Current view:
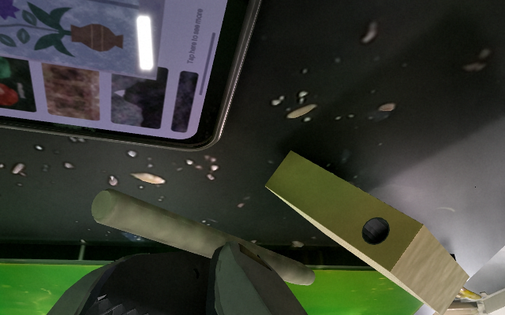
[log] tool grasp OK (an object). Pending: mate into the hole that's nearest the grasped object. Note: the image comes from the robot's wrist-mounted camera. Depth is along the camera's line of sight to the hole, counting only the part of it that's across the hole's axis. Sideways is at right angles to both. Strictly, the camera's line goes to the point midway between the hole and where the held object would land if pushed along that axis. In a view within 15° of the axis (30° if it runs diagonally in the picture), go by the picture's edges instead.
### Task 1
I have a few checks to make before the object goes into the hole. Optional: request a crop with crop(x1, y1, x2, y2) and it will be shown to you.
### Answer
crop(240, 145, 410, 315)
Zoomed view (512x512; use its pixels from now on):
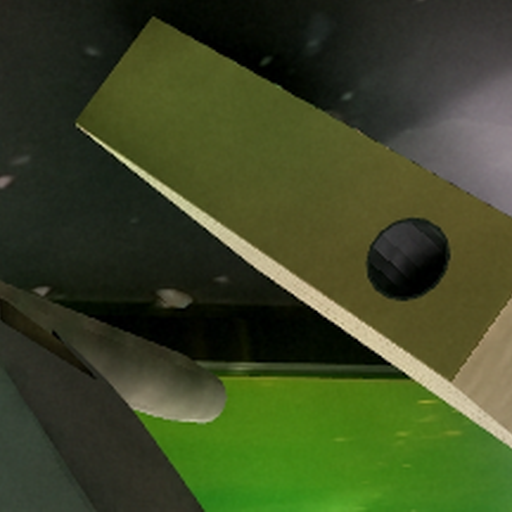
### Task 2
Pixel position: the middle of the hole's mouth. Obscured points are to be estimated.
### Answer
(407, 258)
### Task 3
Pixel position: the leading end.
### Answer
(215, 401)
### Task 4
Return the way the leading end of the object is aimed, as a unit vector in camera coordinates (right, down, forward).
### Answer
[0.57, 0.35, 0.75]
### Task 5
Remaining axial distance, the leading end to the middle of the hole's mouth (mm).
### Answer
15.9 mm
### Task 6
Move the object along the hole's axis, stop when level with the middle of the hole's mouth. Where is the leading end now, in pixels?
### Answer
(296, 453)
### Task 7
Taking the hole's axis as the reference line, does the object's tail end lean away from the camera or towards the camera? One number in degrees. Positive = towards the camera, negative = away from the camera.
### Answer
7
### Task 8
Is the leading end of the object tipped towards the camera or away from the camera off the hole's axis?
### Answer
Away
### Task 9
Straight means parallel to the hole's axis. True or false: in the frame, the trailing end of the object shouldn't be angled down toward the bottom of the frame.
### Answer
True
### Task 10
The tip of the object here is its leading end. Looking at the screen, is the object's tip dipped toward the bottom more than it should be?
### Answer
No
